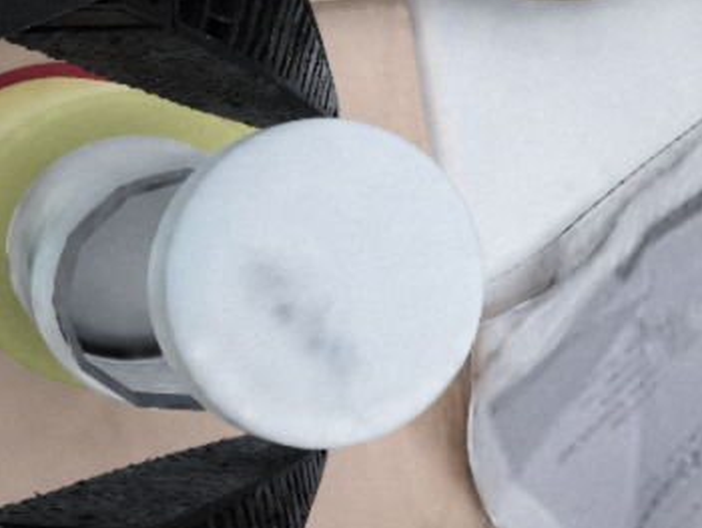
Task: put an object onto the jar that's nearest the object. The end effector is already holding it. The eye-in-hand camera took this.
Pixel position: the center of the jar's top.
[201, 294]
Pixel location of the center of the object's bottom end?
[321, 282]
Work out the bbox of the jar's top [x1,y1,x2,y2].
[59, 172, 321, 411]
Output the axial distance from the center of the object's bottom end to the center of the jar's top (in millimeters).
41.4 mm
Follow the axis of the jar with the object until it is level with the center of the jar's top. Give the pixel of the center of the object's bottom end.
[248, 241]
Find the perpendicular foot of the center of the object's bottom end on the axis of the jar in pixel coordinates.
[266, 346]
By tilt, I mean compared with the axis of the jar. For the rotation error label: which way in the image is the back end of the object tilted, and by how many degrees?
Right, 3°
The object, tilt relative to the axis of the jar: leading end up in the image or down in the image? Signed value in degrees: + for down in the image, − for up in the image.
12
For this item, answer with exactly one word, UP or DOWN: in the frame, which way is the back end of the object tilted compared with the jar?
UP
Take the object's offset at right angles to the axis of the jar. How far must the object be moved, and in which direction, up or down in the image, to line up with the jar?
10.1 mm down
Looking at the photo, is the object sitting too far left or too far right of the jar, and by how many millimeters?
Too far right, 11.0 mm
